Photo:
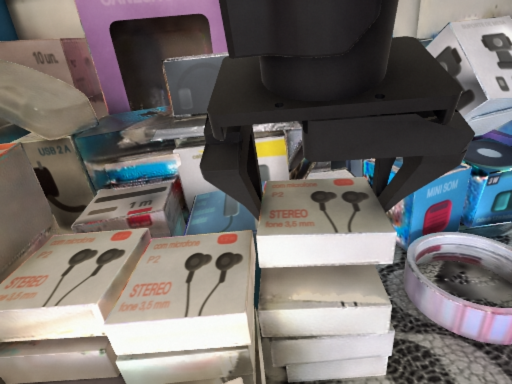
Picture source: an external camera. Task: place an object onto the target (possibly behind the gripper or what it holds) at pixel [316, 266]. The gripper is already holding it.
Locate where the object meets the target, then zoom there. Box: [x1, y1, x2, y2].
[240, 120, 470, 350]
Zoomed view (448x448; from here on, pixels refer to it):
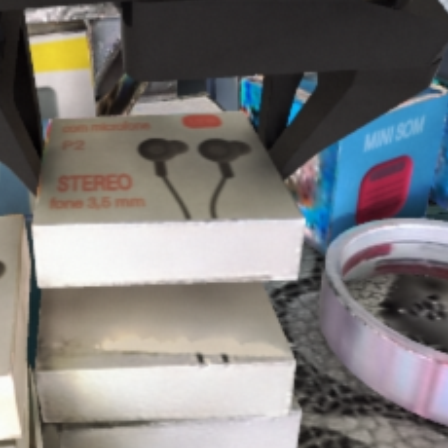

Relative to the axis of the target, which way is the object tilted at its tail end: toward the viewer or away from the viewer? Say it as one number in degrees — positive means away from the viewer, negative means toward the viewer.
0.5

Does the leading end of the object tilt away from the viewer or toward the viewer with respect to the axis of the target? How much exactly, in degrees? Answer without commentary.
Toward, 0.5°

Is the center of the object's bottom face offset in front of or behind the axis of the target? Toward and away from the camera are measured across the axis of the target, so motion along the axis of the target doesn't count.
Behind

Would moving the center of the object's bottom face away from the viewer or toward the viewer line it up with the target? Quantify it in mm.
Toward, 15.2 mm

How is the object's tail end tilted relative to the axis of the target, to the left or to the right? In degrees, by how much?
Right, 2.2°

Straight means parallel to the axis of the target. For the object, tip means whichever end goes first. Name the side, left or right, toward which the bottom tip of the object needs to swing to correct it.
right

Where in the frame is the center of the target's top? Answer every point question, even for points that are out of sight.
[148, 284]

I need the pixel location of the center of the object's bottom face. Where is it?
[152, 216]

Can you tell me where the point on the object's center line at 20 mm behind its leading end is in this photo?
[152, 167]

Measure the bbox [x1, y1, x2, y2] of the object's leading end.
[37, 162, 298, 288]

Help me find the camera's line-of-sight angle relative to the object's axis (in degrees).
56.3°

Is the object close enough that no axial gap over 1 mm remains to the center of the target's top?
No

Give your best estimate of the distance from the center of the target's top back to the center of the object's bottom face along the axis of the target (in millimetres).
17.7 mm

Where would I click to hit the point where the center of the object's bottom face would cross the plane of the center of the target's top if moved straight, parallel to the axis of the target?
[154, 257]
